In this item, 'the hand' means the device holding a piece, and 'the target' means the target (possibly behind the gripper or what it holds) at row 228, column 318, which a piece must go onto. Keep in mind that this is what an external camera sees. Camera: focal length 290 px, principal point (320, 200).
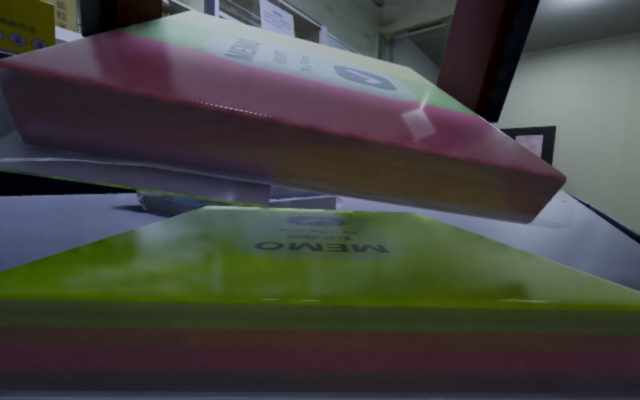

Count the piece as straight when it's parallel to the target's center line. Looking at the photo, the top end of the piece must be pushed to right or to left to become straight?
left
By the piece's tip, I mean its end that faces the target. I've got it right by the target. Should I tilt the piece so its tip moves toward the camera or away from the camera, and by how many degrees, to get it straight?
Tip toward the camera, 30.4°
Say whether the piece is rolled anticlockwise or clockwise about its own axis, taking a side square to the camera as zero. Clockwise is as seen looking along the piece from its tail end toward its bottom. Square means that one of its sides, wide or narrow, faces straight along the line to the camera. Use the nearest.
Anticlockwise
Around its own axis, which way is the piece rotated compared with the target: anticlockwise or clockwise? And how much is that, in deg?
6.8° anticlockwise
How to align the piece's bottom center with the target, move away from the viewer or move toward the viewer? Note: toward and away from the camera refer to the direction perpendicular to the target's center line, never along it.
Toward
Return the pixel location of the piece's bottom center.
(305, 106)
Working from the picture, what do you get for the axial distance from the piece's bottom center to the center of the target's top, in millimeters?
30.0
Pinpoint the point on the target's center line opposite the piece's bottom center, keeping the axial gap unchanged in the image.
(323, 96)
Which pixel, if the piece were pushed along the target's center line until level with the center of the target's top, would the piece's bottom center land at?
(301, 221)
